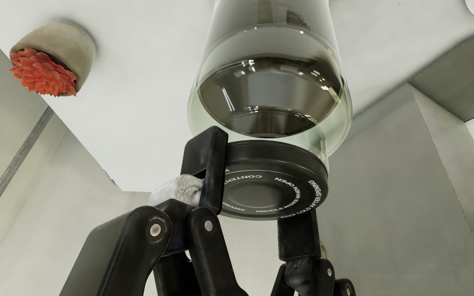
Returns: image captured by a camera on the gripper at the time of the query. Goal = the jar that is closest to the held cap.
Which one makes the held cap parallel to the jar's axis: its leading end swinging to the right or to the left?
right
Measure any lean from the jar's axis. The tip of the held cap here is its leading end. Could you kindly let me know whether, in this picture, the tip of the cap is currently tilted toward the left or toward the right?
The tip is tilted toward the left.
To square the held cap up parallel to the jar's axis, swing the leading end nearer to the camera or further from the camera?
further
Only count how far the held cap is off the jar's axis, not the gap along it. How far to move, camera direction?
2.9 mm toward the camera.
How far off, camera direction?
2.9 mm too far from the camera.
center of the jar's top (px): (265, 172)
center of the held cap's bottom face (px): (257, 179)
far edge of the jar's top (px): (263, 200)
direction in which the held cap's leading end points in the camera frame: [0.05, -0.82, 0.57]
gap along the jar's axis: 2.2 mm
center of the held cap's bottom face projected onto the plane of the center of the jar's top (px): (257, 175)
